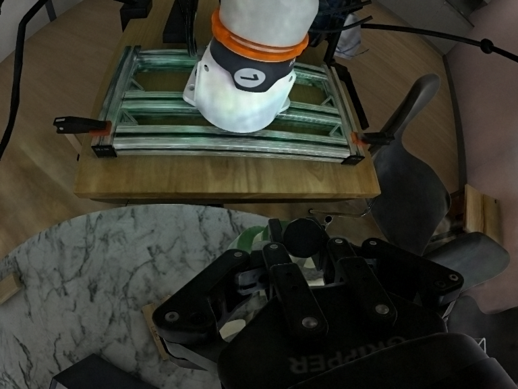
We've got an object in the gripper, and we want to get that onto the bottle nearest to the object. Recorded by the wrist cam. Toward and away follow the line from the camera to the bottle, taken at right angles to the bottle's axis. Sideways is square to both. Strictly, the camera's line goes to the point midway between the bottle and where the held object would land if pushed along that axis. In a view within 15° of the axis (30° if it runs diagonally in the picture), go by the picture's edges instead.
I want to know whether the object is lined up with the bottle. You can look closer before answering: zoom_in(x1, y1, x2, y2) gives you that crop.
zoom_in(240, 200, 340, 300)
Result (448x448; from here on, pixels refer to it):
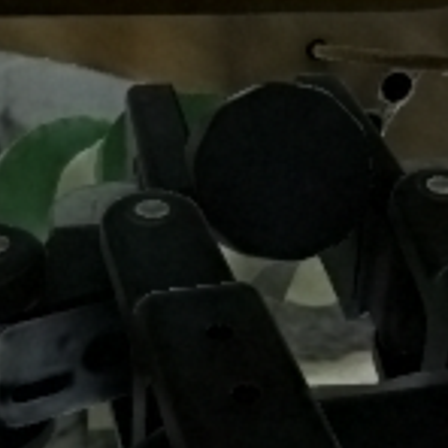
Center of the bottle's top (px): (208,151)
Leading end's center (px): (262,172)
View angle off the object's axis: 10 deg
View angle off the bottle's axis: 23 deg
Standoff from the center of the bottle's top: 33.8 mm
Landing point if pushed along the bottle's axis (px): (180,207)
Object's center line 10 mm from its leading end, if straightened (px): (294,158)

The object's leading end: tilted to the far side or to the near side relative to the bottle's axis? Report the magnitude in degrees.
Far side, 17 deg

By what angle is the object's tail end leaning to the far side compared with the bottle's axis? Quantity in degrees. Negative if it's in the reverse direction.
-17

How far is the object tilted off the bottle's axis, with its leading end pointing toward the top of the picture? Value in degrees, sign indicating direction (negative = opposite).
4

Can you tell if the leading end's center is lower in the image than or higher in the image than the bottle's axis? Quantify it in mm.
Lower, 6.4 mm

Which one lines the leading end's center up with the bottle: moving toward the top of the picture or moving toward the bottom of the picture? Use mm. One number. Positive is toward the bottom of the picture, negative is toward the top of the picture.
-6.4

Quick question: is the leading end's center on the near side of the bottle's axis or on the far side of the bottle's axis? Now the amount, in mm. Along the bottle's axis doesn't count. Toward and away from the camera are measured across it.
Near side, 8.7 mm
